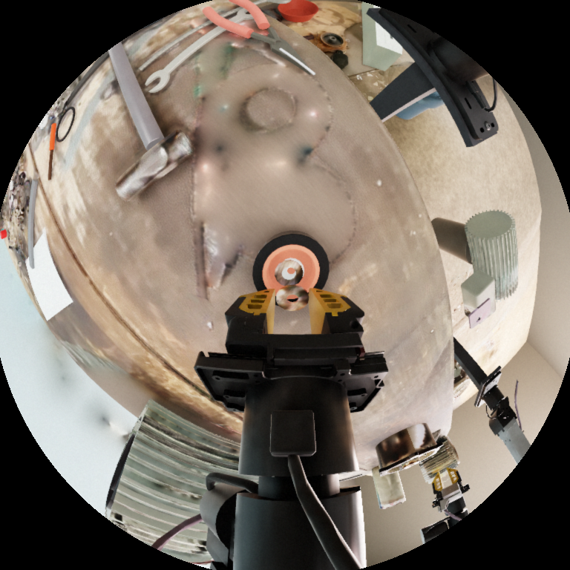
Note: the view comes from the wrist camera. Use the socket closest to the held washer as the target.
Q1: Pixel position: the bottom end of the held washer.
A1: (292, 297)
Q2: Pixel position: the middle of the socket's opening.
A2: (291, 273)
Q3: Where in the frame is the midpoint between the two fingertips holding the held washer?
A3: (292, 295)
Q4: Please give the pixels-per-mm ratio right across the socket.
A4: 1.1
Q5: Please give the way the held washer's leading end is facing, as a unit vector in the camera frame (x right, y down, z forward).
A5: [0.00, -0.60, 0.80]
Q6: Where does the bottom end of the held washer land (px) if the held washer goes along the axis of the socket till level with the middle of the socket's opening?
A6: (292, 295)
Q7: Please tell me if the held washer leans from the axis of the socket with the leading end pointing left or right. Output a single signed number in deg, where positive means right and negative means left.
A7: 2
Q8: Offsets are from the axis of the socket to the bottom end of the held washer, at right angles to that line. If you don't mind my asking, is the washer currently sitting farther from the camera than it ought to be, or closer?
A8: farther
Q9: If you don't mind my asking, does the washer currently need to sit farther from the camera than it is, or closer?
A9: closer
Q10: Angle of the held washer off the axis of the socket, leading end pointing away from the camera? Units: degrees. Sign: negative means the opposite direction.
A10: -12
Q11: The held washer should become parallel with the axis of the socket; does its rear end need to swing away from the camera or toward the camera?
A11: Toward
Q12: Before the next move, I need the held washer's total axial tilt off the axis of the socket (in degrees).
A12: 12 deg
